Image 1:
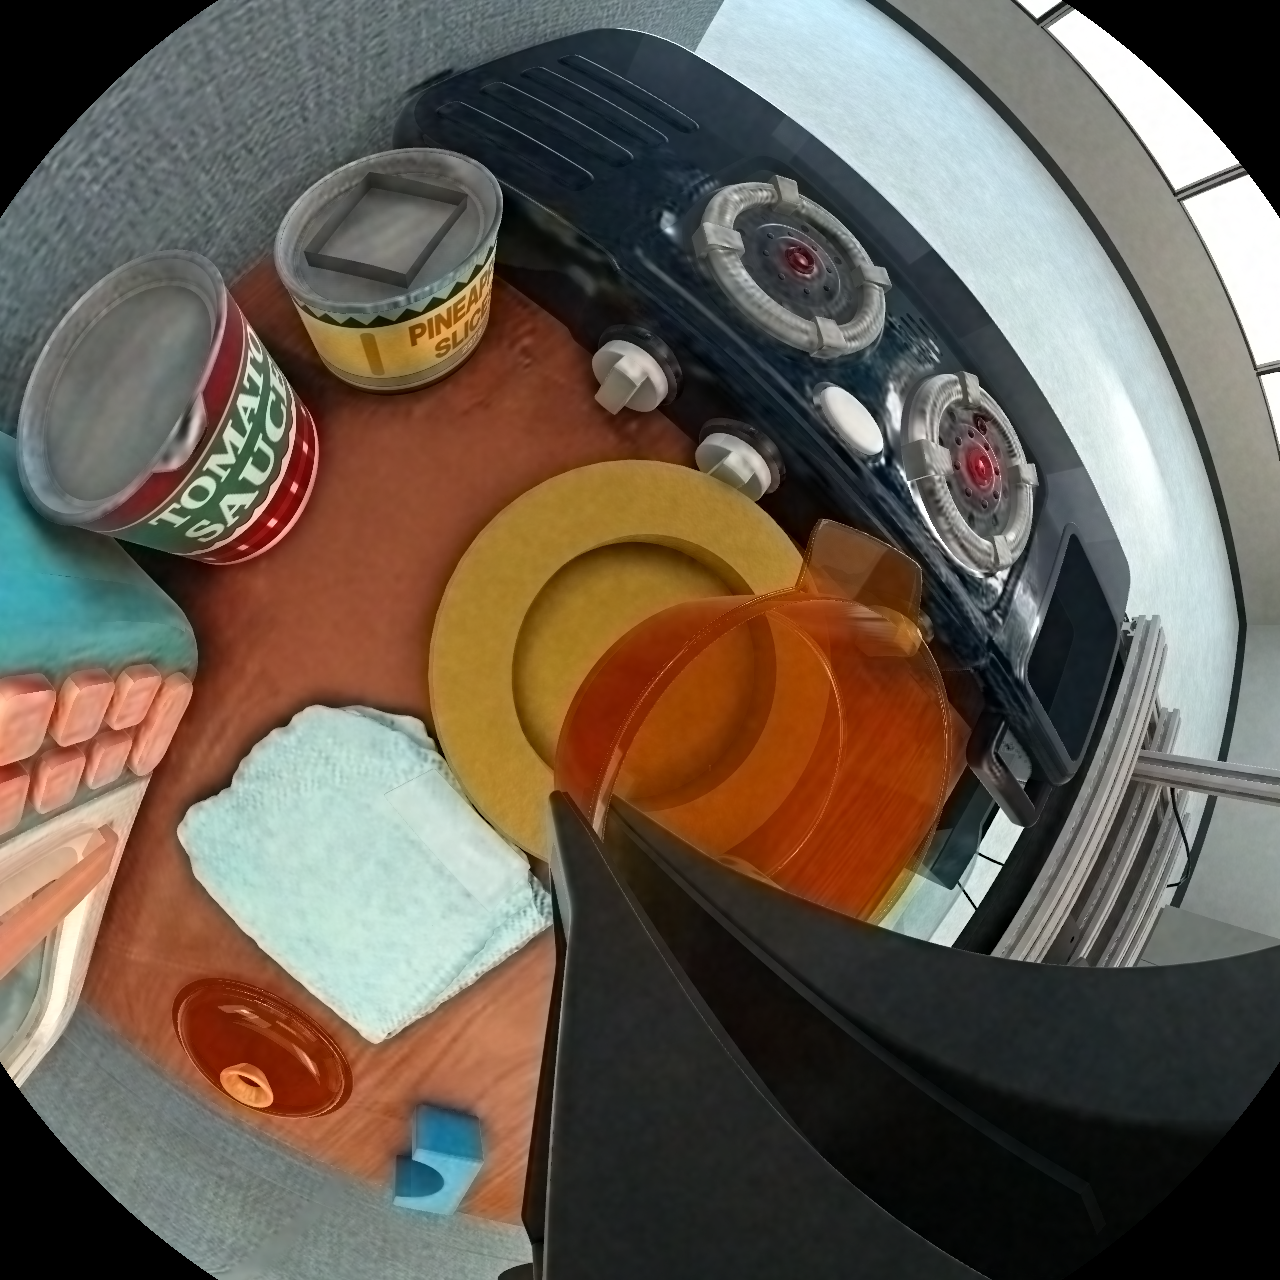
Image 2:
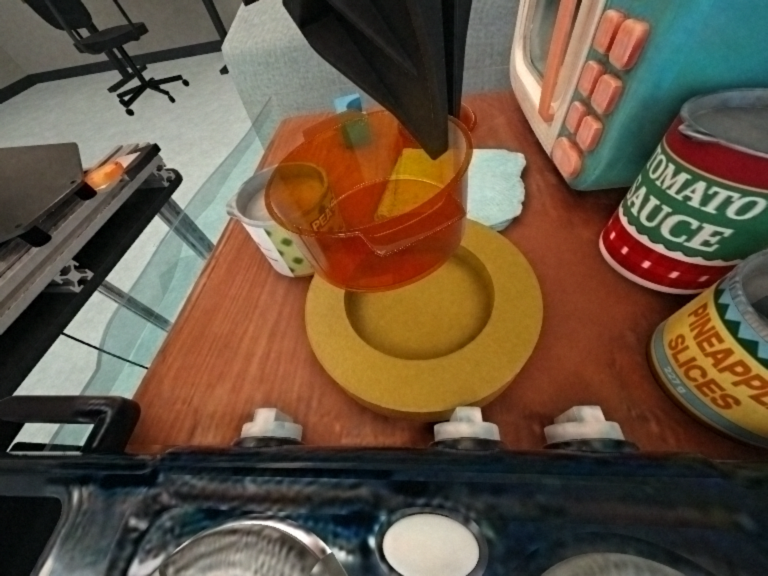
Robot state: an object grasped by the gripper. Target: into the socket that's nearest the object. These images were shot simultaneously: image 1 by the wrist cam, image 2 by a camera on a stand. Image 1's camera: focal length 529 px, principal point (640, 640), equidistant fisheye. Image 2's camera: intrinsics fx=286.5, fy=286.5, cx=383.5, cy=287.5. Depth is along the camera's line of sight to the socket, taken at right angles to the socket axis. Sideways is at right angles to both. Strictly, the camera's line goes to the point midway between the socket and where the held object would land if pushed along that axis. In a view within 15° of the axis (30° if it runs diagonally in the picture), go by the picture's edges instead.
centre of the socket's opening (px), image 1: (655, 675)
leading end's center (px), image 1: (718, 765)
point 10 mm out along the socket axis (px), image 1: (666, 678)
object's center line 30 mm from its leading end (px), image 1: (790, 806)
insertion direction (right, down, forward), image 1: [-0.30, -0.01, 0.95]
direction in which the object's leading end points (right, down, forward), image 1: [-0.35, -0.08, 0.93]
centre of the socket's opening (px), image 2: (416, 288)
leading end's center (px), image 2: (383, 227)
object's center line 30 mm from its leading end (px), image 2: (367, 175)
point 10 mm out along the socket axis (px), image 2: (415, 278)
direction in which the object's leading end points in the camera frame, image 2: [0.23, 0.58, 0.78]
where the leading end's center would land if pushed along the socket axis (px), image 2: (392, 272)
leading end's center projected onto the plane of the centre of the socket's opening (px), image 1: (664, 736)
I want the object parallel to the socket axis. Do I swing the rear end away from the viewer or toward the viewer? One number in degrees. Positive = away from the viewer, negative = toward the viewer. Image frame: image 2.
-1.5
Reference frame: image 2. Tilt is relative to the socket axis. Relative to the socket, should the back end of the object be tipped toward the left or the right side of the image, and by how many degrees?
Toward the right side, 4.8 degrees
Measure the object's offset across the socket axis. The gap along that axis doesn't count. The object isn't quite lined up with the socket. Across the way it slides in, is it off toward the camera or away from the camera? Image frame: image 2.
away
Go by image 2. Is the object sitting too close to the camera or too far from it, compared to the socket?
Too far
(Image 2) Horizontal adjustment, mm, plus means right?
13 mm
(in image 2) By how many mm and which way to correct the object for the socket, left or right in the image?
13 mm right
